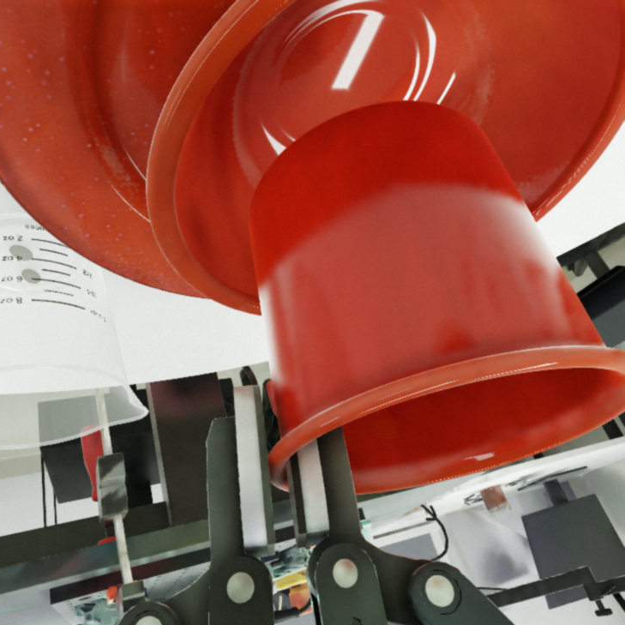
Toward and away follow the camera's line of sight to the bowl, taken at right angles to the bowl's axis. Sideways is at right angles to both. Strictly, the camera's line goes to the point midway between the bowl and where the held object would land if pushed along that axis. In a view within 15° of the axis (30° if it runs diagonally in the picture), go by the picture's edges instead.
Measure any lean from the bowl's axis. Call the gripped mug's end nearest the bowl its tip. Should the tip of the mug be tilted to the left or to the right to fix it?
The tip should be tilted to the left.
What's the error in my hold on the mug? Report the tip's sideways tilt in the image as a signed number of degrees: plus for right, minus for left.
5°
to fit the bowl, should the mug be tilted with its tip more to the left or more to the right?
left
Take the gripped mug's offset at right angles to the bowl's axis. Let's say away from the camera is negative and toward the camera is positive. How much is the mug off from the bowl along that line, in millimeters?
+8 mm
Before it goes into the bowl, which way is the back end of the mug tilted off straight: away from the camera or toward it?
The back end is tilted 4° toward the camera.
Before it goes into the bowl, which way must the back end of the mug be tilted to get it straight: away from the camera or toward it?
The back end must be tilted 4° away from the camera.
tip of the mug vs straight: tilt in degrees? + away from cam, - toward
+4°
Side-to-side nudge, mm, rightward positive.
10 mm
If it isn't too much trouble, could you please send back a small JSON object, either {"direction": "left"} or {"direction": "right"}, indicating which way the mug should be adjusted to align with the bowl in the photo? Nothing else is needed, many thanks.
{"direction": "right"}
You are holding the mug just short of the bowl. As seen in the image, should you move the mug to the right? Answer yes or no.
Yes
